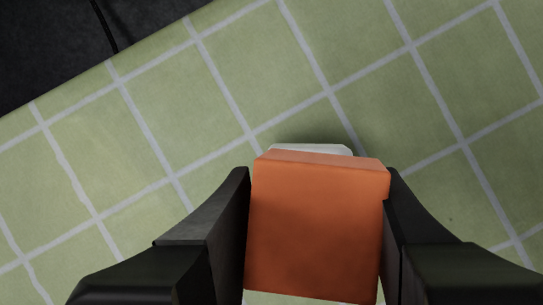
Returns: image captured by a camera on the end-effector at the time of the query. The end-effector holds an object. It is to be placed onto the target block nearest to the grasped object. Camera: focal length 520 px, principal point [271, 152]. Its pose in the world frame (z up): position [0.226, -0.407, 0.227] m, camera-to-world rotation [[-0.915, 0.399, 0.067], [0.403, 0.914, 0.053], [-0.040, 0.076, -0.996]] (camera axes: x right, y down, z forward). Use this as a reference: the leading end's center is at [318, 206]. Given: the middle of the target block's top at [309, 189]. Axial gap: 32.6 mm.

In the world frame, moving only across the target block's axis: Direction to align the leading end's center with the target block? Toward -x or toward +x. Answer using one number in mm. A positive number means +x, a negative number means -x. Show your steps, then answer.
Move to the right ≈ -2.0 mm, along [-0.92, 0.40, 0.00]
Move toward the bottom of the picture ≈ -0.8 mm, along [0.40, 0.92, 0.00]
x: -2.0 × -0.92 + -0.8 × 0.4 = 1.5 mm
Answer: 1.5
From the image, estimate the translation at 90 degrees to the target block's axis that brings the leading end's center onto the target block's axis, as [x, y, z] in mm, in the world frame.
[1.5, -1.5, 0.0]
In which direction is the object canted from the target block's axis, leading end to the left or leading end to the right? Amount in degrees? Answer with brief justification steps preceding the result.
Leading end at [318, 206]
30 mm back along its center line: [316, 228]
If it were straight, that would be at [324, 227]
The difference has a component of 8.4 px to the left
At about 3.77 px/mm, that's 8.4 / 3.77 = 2.2 mm
Its back end leans asin(2.2 / 30) = 4° that way, so its leading end points to the right
Answer: Right, 4°
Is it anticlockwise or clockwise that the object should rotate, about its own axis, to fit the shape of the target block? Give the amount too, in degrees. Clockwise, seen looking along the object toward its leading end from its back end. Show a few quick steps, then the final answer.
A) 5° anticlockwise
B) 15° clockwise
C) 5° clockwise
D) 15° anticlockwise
Across its leading end, its midline runs from [264, 200] to [373, 212]
Matched to the target block, that would run from [264, 204] to [374, 208]
So it's rolled about 5° clockwise
Answer: A
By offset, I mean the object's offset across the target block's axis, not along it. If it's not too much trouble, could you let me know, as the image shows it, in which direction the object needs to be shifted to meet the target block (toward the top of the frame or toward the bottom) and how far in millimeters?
Toward the top of the frame, 0.8 mm
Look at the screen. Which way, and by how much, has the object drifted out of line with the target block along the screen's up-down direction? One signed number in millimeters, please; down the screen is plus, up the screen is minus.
+0.8 mm
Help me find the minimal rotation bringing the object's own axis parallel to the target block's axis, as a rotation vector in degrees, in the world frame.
[-1, -4, 0]
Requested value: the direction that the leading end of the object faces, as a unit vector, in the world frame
[-0.07, 0.02, -1.00]
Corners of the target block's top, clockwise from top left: [267, 148], [352, 149], [350, 230], [266, 228]
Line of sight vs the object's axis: 11°
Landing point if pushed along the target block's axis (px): [314, 191]
